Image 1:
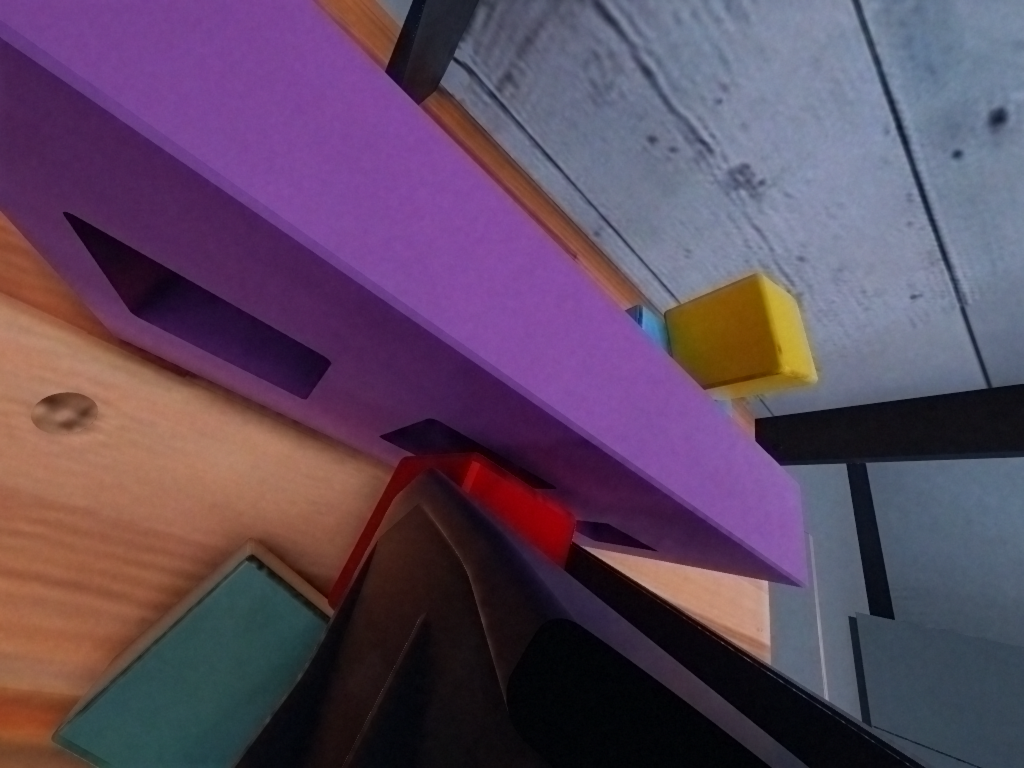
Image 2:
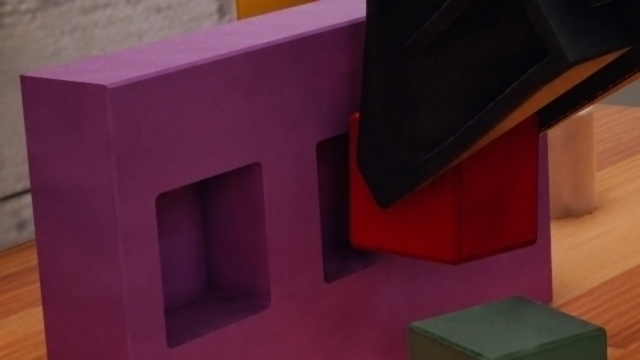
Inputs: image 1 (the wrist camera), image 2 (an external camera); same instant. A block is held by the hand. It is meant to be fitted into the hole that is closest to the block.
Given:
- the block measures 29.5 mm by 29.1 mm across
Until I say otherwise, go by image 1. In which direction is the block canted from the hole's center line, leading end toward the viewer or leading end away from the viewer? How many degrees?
1 degree away
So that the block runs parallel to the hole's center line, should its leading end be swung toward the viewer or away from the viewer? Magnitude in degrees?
1 degree toward
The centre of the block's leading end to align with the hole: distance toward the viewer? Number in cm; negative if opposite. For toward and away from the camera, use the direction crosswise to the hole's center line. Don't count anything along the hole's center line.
-0.2
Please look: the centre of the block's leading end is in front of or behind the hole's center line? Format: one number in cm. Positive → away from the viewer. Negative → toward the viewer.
-0.2
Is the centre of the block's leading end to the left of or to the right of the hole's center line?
right
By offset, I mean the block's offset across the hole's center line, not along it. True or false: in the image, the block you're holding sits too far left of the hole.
False
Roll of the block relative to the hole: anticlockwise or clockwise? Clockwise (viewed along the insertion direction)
clockwise
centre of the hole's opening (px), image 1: x=462, y=460
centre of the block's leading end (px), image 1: x=486, y=483
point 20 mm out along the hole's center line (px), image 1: x=423, y=555
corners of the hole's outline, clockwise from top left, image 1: x=377, y=436, x=432, y=417, x=559, y=489, x=480, y=487
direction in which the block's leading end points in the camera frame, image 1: [0.32, -0.81, 0.49]
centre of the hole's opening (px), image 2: x=365, y=197
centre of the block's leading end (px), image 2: x=389, y=172
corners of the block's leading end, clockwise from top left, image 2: x=346, y=113, x=431, y=99, x=431, y=228, x=346, y=248
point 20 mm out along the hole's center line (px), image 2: x=439, y=208
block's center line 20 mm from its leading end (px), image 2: x=462, y=182
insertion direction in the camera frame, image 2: [-0.77, -0.11, 0.63]
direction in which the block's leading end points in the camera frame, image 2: [-0.75, -0.11, 0.66]
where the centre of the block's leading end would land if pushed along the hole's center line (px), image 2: x=378, y=171
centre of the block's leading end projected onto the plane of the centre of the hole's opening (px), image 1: x=491, y=469
